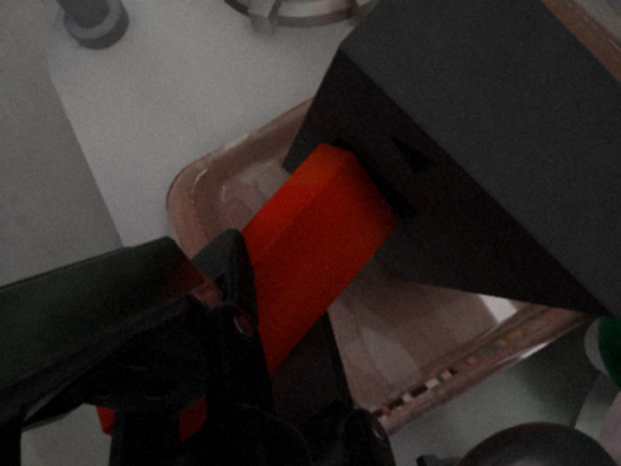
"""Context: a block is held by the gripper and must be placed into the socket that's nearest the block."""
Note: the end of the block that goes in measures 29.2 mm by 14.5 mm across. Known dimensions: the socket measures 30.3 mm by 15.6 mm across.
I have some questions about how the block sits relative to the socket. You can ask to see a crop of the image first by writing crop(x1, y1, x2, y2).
crop(220, 60, 530, 370)
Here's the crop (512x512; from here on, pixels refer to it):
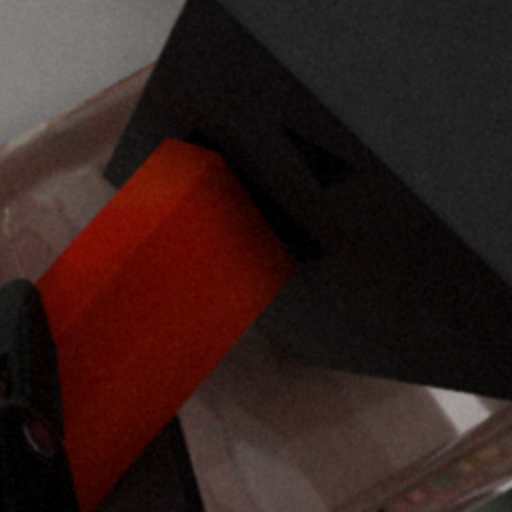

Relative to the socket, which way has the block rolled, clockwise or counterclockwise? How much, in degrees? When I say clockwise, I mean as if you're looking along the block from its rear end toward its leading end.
33° clockwise

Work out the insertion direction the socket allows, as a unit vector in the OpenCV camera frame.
[0.67, -0.73, 0.13]

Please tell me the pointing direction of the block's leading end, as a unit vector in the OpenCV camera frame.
[0.65, -0.74, 0.13]

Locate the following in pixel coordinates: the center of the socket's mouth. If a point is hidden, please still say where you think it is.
(252, 198)

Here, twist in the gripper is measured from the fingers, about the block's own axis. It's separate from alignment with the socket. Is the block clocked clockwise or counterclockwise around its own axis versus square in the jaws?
clockwise

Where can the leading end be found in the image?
(236, 202)

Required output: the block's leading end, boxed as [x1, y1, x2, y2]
[166, 133, 302, 267]

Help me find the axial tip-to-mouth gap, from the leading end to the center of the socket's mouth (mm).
2

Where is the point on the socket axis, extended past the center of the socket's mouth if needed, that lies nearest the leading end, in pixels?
(243, 208)

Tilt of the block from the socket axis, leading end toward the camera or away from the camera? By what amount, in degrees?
0°

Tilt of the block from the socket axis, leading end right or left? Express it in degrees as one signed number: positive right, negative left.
-1

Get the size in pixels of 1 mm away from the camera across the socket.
1.7

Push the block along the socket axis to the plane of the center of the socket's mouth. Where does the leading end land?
(245, 192)

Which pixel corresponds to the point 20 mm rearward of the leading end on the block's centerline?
(157, 291)
